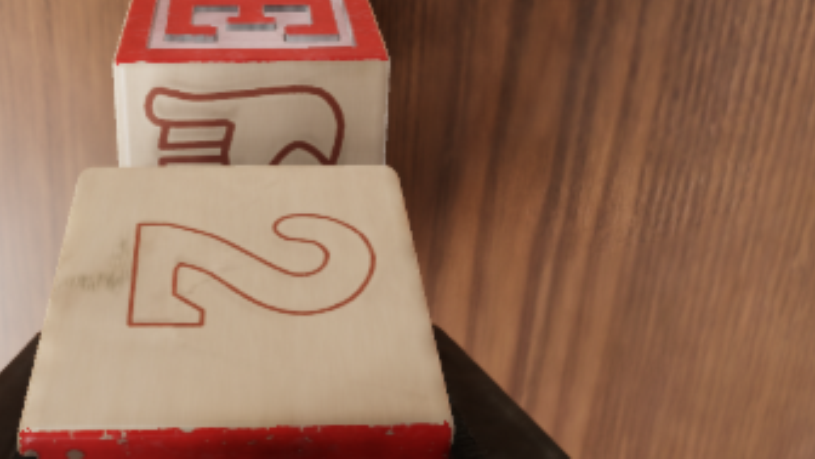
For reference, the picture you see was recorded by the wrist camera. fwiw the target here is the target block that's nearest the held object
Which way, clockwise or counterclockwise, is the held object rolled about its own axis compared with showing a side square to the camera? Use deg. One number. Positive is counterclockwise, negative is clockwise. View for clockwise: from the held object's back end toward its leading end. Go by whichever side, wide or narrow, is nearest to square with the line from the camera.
0

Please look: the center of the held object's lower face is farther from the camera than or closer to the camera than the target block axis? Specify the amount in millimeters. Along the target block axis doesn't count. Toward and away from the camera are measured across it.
farther, 4.5 mm

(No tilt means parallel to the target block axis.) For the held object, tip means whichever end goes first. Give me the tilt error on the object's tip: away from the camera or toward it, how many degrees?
Toward the camera, 7°

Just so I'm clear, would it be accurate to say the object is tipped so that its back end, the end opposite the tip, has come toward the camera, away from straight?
No

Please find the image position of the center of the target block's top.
[253, 185]

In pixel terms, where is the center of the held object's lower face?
[239, 282]

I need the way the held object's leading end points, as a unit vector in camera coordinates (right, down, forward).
[-0.05, -0.47, 0.88]

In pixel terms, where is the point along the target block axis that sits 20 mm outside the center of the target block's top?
[256, 298]

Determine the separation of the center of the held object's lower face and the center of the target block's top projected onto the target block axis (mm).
11.3 mm

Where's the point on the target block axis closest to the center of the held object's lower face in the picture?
[255, 244]

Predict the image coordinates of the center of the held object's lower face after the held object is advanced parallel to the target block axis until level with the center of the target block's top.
[239, 221]
